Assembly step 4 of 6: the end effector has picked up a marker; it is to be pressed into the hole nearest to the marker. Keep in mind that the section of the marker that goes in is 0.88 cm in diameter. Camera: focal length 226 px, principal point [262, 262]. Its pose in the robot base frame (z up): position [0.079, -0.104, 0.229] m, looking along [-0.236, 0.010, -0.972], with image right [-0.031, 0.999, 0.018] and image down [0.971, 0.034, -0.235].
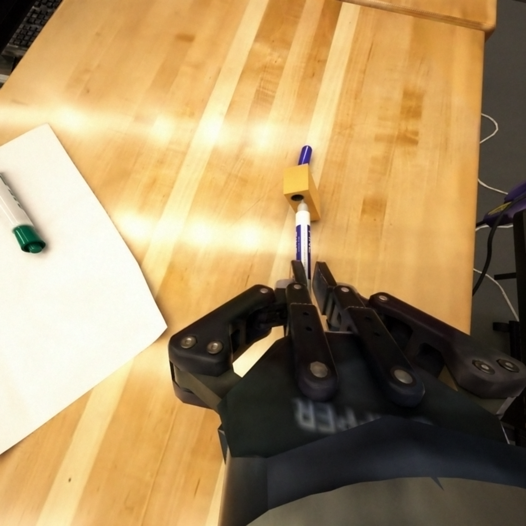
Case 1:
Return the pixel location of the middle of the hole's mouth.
[297, 197]
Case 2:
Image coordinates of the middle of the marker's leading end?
[302, 199]
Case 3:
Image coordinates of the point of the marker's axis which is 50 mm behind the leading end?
[303, 253]
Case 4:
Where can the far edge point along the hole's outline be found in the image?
[297, 200]
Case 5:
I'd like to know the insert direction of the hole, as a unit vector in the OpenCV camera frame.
[0.03, -0.97, 0.24]
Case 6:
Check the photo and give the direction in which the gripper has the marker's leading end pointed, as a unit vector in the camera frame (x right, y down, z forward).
[0.04, -0.95, 0.32]
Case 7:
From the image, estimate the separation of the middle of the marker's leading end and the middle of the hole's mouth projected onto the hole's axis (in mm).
1.7 mm
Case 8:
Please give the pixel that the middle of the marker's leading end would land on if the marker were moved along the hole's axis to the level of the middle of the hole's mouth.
[302, 197]
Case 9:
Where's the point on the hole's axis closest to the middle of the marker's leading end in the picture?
[297, 199]
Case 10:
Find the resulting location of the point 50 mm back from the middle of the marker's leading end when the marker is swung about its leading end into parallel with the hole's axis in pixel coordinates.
[303, 254]
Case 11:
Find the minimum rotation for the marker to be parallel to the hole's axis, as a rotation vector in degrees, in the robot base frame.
[0, 5, 1]
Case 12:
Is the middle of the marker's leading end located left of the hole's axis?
No
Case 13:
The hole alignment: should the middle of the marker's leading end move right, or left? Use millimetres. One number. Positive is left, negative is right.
4.5
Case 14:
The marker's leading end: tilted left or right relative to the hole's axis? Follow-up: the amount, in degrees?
Left, 0.1°
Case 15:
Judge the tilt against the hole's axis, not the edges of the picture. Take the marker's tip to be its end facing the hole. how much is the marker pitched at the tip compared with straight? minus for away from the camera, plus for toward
-5.1°
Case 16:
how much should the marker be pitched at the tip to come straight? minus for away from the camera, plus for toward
+5.1°
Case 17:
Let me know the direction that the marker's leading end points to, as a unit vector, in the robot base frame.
[-1.00, 0.01, -0.09]
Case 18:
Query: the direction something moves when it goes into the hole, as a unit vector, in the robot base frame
[-1.00, 0.00, 0.00]
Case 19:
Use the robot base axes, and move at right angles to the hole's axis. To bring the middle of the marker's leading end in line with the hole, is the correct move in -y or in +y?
-y
